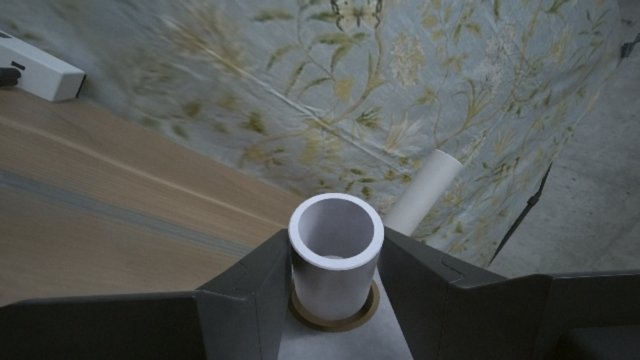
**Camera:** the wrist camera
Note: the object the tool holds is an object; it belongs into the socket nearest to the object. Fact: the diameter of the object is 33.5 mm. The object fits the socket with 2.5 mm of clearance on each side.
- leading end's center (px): (331, 281)
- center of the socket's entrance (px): (332, 291)
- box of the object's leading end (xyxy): [295, 249, 368, 320]
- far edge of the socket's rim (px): (331, 265)
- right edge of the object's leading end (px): (368, 281)
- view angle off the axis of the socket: 46°
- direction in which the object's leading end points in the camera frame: [0.00, 0.74, 0.67]
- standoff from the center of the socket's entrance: 8.3 mm
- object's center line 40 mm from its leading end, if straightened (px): (329, 201)
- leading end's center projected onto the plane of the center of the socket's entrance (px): (332, 295)
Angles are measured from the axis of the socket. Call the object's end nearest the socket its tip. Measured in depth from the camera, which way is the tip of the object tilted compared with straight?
Away from the camera
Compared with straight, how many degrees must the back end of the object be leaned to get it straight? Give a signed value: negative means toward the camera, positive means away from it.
+21°
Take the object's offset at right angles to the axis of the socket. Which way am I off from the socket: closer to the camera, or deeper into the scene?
Closer to the camera.
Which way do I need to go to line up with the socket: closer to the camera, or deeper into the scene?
Deeper into the scene.
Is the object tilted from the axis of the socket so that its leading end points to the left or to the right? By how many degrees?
left, 3°
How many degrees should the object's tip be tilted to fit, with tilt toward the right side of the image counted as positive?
3°
